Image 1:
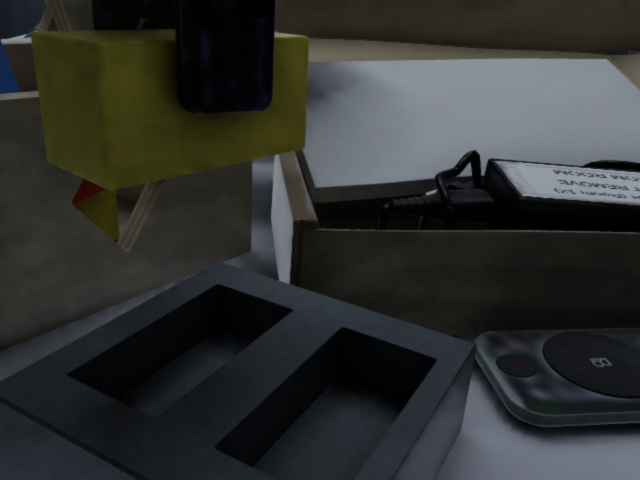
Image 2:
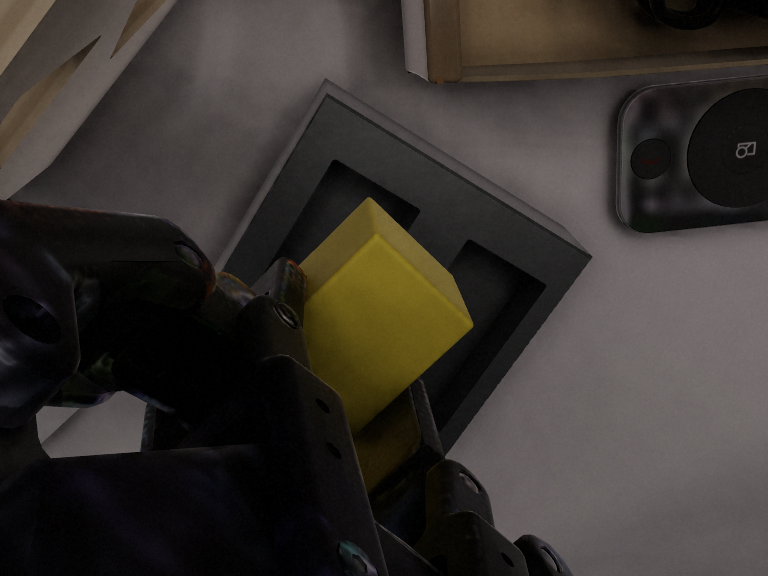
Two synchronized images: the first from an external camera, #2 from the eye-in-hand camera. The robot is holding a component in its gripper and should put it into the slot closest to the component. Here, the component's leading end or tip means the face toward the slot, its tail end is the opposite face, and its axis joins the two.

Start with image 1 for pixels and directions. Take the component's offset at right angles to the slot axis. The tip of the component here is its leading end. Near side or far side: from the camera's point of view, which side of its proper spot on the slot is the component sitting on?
Far side
